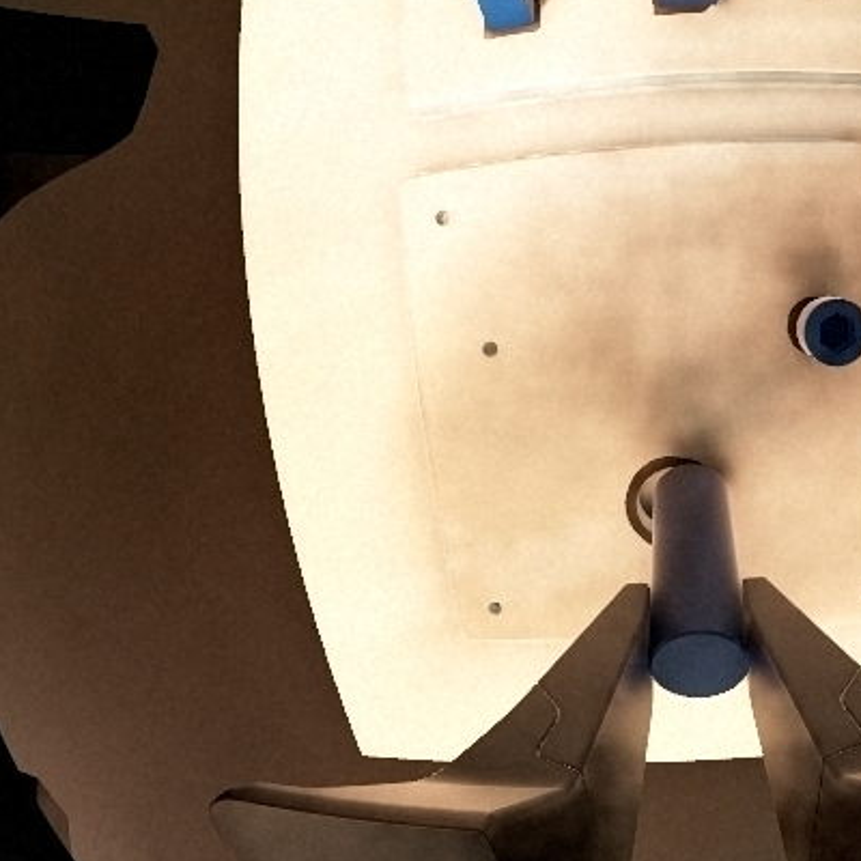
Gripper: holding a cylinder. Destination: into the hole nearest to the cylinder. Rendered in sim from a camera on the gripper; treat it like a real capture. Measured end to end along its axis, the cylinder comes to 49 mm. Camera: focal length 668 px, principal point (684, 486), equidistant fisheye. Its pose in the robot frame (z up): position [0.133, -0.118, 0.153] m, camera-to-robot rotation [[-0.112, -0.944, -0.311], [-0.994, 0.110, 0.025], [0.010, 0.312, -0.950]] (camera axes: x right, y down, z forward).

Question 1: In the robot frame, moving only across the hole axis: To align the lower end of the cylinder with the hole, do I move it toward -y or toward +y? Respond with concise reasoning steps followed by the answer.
Move to the right ≈ -3.5 mm, along [-0.09, -1.00, 0.00]
Move further from the camera ≈ 3.2 mm, along [-1.00, 0.09, 0.00]
y: -3.5 × -1.0 + 3.2 × 0.09 = 3.8 mm
Final answer: +y

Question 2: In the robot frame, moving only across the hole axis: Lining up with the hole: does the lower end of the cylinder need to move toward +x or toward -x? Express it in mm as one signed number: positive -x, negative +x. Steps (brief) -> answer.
Move to the right ≈ -3.5 mm, along [-0.09, -1.00, 0.00]
Move further from the camera ≈ 3.2 mm, along [-1.00, 0.09, 0.00]
x: -3.5 × -0.09 + 3.2 × -1.0 = -2.9 mm
Final answer: 2.9

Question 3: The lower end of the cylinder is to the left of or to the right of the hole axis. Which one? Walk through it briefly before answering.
Leading end at (691, 494), hole at (675, 505)
Gap along the axis ≈ 2.5 mm
Pushed straight in, it lands at (691, 491)
Its miss has a component of 16.0 px to the right
Scale that way ≈ 4.59 px/mm
Offset = 16.0 / 4.59 = 3.5 mm
Final answer: right

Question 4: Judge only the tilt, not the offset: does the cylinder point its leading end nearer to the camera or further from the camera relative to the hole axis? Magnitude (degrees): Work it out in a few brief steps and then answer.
If it were straight, the cylinder would be seen about 19° from end-on
It's seen about 33° from end-on
Its tail end leans 33 - 19 = 14° further from the camera, so its leading end points nearer to the camera
Final answer: 14° nearer

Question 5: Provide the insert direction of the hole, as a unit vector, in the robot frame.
[0.00, 0.00, -1.00]

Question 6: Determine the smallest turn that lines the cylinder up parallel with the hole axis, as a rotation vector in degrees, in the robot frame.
[1, 14, 0]

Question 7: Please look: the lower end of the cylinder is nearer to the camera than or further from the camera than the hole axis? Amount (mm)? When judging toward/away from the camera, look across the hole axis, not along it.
3.2 mm nearer
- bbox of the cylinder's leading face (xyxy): [653, 462, 728, 525]
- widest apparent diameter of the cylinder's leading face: 75 px
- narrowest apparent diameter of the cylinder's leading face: 62 px
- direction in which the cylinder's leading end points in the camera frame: [-0.02, -0.54, 0.84]
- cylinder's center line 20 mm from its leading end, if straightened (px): (693, 529)
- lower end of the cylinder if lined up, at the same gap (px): (675, 509)
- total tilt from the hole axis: 15°
